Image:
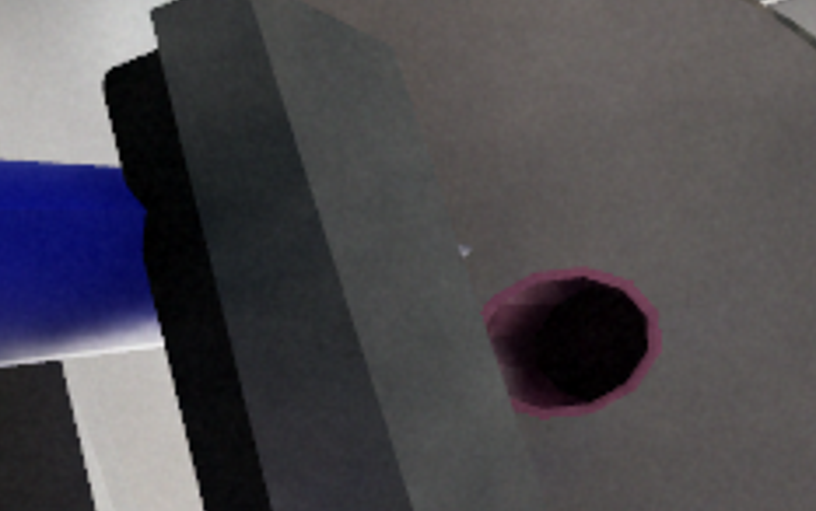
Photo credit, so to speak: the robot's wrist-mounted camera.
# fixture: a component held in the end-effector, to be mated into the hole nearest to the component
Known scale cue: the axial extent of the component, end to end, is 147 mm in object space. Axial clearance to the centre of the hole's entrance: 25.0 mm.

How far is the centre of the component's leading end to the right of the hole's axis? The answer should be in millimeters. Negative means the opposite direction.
0.2

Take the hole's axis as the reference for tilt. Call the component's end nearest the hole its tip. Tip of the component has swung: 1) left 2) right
2

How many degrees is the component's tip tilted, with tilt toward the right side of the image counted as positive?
6°

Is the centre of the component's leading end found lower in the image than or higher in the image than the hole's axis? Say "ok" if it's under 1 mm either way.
Higher

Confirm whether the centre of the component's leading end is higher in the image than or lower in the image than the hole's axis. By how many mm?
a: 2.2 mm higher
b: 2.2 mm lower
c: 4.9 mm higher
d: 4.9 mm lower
c

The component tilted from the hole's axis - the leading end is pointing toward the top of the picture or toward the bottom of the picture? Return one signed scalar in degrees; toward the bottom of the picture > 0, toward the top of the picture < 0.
-2

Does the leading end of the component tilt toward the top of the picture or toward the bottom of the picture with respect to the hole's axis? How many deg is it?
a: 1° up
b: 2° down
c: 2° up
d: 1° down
c
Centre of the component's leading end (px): (464, 250)
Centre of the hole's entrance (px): (563, 342)
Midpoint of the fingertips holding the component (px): (62, 142)
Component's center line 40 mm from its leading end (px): (117, 263)
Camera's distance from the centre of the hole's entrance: 19.0 cm
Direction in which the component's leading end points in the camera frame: [0.33, -0.03, 0.94]
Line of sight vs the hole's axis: 12°
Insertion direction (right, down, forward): [0.22, 0.01, 0.97]
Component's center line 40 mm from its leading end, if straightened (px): (221, 225)
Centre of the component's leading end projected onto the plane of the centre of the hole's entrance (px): (565, 261)
